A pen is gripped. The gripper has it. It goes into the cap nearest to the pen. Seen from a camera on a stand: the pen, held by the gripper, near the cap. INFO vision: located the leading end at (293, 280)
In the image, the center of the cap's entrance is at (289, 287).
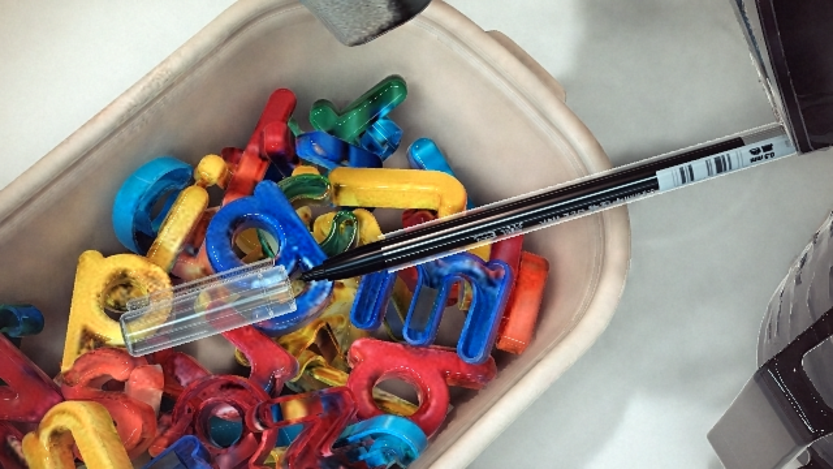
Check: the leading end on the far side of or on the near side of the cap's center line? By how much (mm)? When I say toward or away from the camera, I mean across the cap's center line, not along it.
Hard to tell from this view: somewhere between 16.0 mm to the near side and 1.0 mm to the far side. A closer look or another angle would help.
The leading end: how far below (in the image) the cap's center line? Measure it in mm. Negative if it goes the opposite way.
-1.2
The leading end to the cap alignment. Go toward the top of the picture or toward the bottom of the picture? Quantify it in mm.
1.2 mm down
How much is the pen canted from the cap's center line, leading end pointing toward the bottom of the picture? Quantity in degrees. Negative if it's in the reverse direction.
0
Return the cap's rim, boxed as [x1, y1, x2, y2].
[284, 269, 295, 305]
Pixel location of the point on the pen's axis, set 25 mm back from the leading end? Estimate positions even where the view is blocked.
(406, 247)
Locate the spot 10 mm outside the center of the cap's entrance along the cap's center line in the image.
(334, 274)
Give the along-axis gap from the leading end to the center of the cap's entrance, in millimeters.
1.6
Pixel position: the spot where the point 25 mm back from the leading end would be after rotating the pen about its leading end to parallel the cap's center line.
(406, 246)
